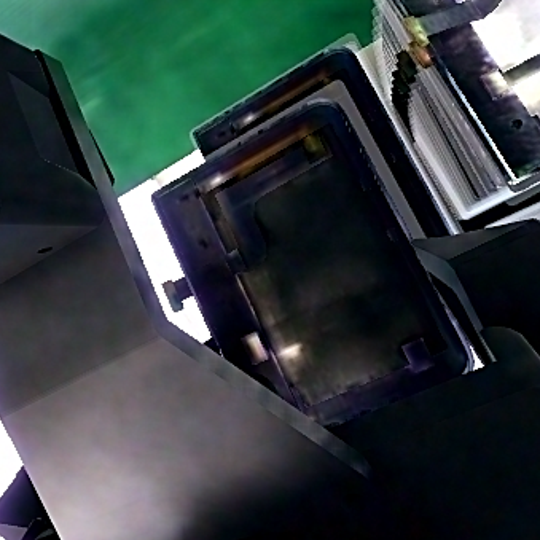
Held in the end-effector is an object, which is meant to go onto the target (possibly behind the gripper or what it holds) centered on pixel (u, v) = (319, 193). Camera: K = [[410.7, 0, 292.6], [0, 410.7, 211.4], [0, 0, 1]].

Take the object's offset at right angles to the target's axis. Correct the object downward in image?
No
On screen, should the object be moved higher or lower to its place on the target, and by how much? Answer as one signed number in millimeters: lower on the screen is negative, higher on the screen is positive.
+35 mm
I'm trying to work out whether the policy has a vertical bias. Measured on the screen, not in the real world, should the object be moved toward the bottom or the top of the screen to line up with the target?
Top
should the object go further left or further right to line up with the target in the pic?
further right
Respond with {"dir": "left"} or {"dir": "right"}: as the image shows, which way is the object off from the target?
{"dir": "left"}
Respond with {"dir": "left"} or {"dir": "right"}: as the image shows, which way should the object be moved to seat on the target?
{"dir": "right"}
